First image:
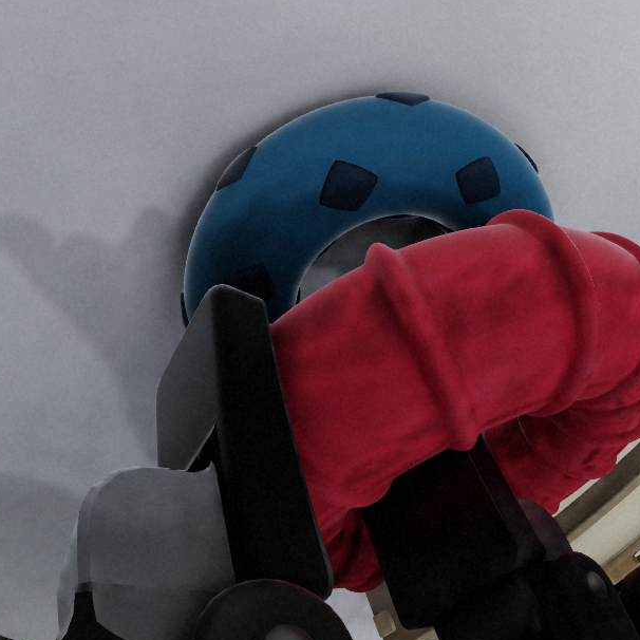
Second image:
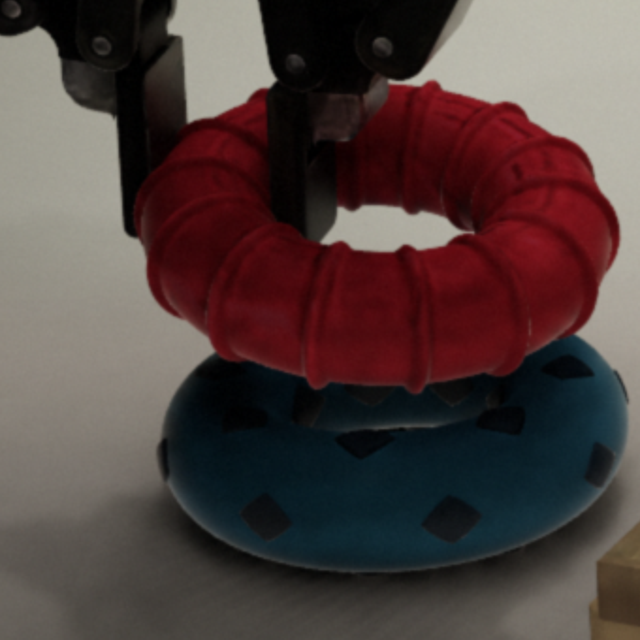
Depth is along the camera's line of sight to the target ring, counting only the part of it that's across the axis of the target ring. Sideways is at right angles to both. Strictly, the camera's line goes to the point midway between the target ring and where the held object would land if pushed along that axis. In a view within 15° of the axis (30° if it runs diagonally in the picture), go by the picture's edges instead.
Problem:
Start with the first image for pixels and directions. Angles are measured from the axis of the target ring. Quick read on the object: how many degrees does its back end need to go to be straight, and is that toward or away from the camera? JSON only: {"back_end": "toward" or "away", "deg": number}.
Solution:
{"back_end": "toward", "deg": 11.7}
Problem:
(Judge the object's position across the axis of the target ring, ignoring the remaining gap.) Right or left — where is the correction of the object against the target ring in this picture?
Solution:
Right
